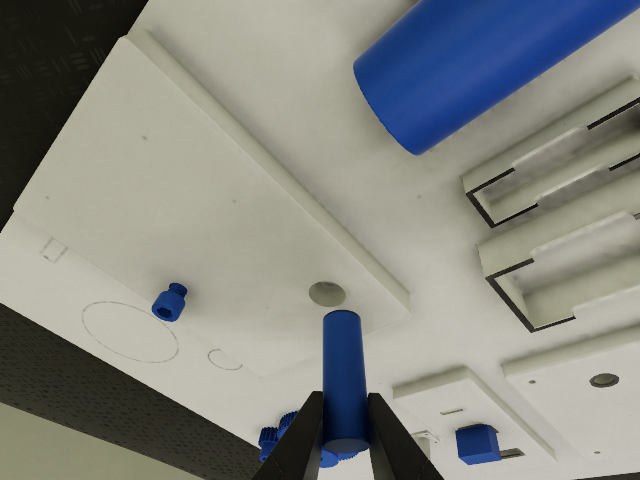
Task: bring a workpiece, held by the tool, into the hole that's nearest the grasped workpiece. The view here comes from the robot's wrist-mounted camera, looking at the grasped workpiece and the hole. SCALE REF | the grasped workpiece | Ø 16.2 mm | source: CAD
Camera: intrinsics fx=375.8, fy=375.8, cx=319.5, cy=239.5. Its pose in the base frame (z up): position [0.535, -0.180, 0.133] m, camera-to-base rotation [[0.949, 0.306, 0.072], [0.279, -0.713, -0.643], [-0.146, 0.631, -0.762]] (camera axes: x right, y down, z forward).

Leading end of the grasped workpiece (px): [341, 319]
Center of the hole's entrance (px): [327, 295]
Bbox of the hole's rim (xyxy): [308, 281, 345, 307]
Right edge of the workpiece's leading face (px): [360, 320]
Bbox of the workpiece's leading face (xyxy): [322, 308, 360, 330]
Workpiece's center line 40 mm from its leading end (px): [345, 417]
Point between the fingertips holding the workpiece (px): [348, 398]
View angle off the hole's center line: 48°
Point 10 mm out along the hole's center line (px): [324, 312]
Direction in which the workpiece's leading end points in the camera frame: [0.01, -0.70, 0.71]
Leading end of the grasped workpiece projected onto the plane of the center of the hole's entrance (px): [344, 298]
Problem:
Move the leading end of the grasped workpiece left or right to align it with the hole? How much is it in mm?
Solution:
Left, 8.0 mm
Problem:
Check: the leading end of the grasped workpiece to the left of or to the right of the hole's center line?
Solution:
Right
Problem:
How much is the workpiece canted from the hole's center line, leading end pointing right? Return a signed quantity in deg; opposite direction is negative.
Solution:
-8
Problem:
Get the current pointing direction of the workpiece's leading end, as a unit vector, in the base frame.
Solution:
[-0.16, 0.04, -0.99]
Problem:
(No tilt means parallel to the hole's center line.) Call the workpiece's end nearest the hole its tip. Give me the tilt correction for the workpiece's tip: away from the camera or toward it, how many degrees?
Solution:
Away from the camera, 4°
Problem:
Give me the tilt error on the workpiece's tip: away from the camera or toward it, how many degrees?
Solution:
Toward the camera, 4°
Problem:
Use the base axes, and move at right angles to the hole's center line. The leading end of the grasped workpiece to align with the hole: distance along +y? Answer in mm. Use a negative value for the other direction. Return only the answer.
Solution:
-1.5
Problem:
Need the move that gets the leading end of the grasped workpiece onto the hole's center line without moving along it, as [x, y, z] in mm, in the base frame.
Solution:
[-7.8, -1.5, 0.0]
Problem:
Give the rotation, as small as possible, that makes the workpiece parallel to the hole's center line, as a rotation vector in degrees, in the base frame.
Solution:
[-2, -9, 0]
